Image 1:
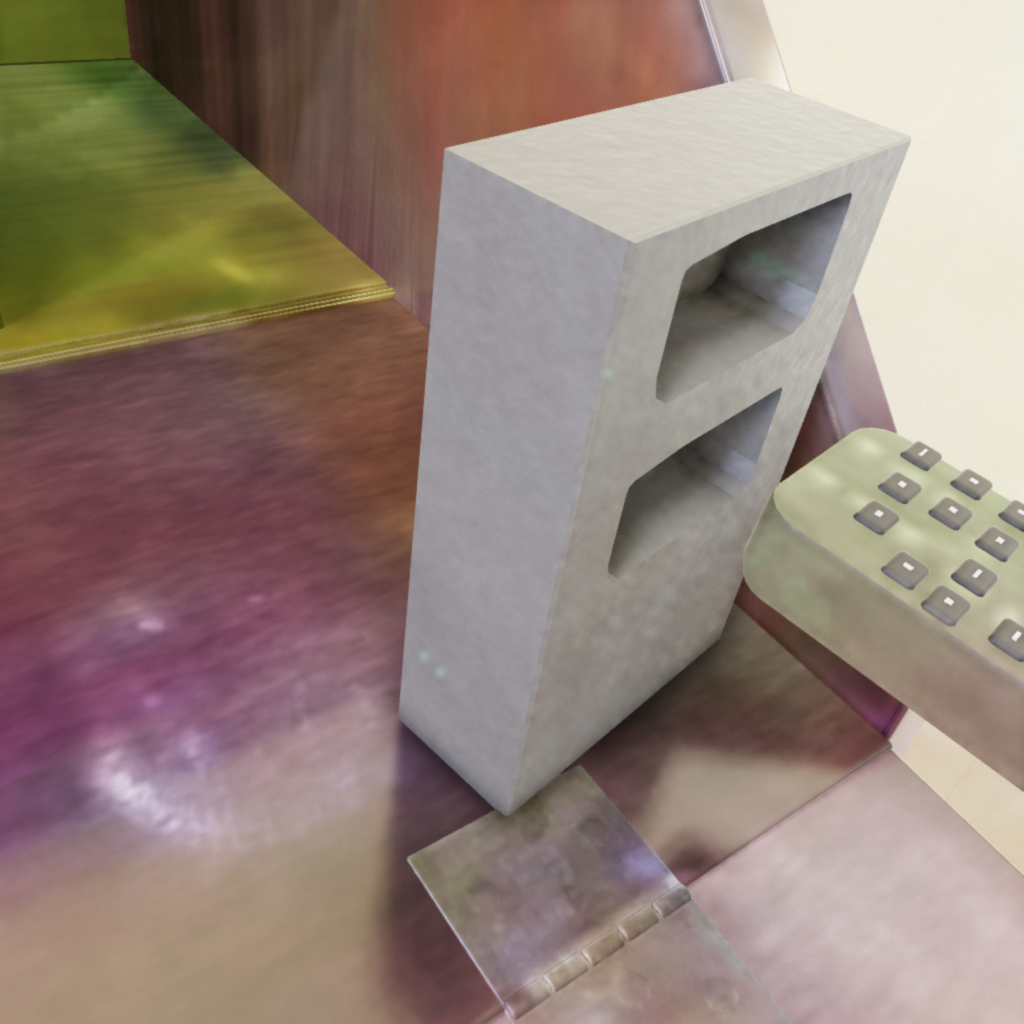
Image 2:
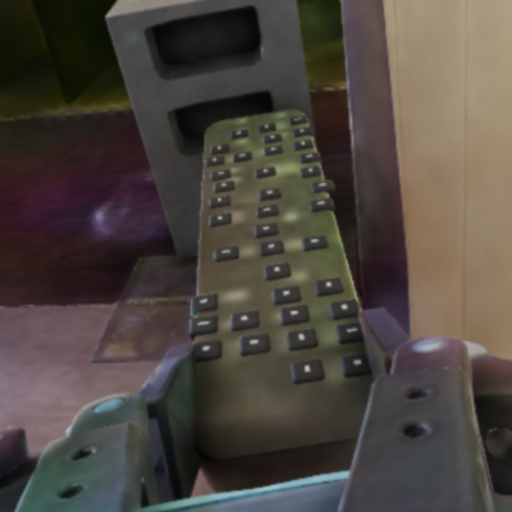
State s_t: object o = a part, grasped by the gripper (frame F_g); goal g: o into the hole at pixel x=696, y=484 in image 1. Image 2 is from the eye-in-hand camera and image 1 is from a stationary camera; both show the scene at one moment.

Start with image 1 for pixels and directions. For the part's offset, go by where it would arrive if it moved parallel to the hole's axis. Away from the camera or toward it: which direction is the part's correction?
Toward the camera.

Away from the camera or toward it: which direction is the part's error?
Away from the camera.

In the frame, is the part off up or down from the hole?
up

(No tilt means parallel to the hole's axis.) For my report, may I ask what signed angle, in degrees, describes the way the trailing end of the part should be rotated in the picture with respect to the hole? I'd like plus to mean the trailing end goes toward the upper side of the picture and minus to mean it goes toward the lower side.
+2.6°

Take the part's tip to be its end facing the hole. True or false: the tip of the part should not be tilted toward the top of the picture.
True

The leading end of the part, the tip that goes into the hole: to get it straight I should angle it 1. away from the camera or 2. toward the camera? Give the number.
1

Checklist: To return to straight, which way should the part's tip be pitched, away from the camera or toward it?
The tip should be pitched 1.8° away from the camera.
